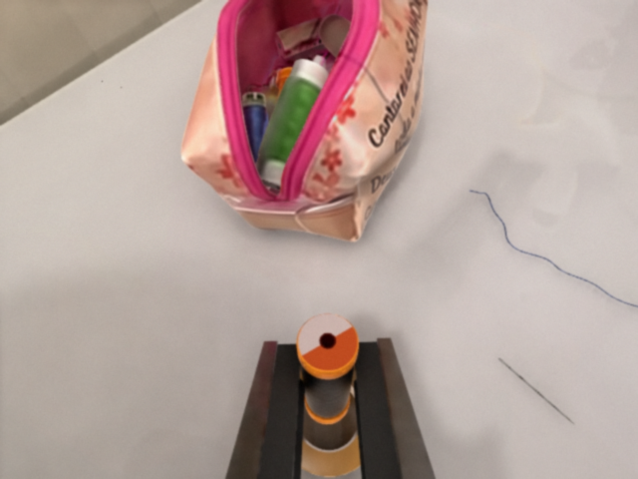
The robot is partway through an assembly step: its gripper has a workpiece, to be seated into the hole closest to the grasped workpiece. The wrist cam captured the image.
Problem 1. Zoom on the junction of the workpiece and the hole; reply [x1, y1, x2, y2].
[230, 299, 410, 479]
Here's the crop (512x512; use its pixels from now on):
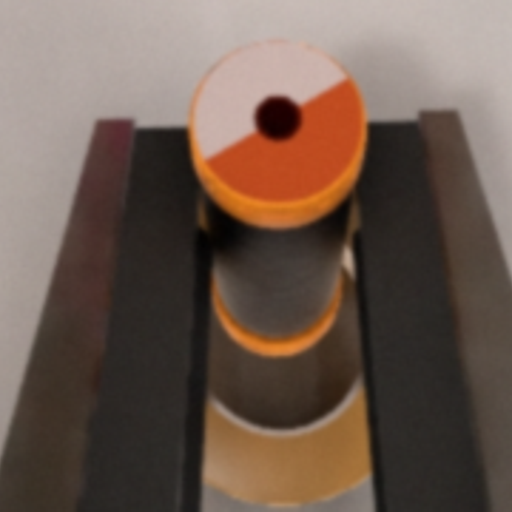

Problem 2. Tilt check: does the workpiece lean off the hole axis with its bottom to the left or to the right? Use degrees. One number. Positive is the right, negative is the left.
0

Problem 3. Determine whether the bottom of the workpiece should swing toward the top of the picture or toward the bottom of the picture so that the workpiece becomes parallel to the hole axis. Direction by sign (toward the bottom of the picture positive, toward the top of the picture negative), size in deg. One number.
-12

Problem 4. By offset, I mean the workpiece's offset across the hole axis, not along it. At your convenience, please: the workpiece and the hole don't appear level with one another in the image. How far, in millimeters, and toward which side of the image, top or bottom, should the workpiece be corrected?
Toward the bottom, 4 mm

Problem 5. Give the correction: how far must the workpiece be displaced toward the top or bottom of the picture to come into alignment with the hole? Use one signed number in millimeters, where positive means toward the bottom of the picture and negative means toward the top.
+4 mm

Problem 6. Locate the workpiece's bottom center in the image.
(276, 288)

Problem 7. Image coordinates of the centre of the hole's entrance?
(277, 321)

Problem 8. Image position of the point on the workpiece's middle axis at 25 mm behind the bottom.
(277, 229)

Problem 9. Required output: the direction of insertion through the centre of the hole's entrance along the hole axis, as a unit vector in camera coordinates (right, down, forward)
[0.02, 0.42, 0.91]

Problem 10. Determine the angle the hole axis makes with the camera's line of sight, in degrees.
2

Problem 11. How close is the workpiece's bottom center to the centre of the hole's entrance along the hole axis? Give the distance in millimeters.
Hard to tell from nearly end-on: roughly 0 to 12 mm. A side view would help.

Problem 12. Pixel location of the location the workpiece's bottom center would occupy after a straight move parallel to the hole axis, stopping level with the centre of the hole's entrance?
(276, 290)

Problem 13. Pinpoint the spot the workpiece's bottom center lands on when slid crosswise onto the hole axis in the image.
(277, 320)

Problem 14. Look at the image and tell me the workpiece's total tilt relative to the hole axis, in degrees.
12
